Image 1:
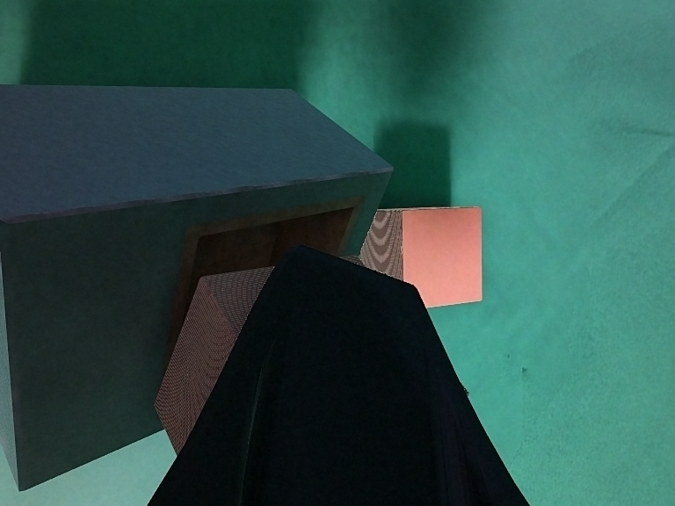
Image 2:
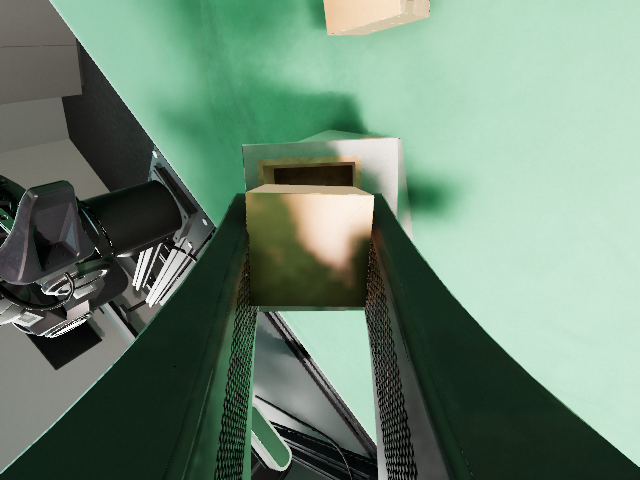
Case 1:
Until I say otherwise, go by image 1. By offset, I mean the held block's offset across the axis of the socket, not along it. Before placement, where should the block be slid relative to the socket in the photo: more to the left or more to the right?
It should be slid more to the right.
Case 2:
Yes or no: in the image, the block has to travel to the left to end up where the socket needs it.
No
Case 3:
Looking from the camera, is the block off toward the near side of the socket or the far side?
Near side
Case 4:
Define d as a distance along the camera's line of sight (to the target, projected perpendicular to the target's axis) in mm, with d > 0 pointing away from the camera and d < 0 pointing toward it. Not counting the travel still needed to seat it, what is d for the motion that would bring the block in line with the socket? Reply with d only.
4
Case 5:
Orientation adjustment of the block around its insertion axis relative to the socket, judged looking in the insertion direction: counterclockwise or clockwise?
counterclockwise
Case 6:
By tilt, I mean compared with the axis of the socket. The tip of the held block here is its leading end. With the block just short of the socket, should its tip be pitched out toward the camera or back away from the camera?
Back away from the camera
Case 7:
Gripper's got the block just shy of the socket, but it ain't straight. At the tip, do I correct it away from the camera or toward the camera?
Away
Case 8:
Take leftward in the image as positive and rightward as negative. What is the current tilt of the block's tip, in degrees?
-6.4°
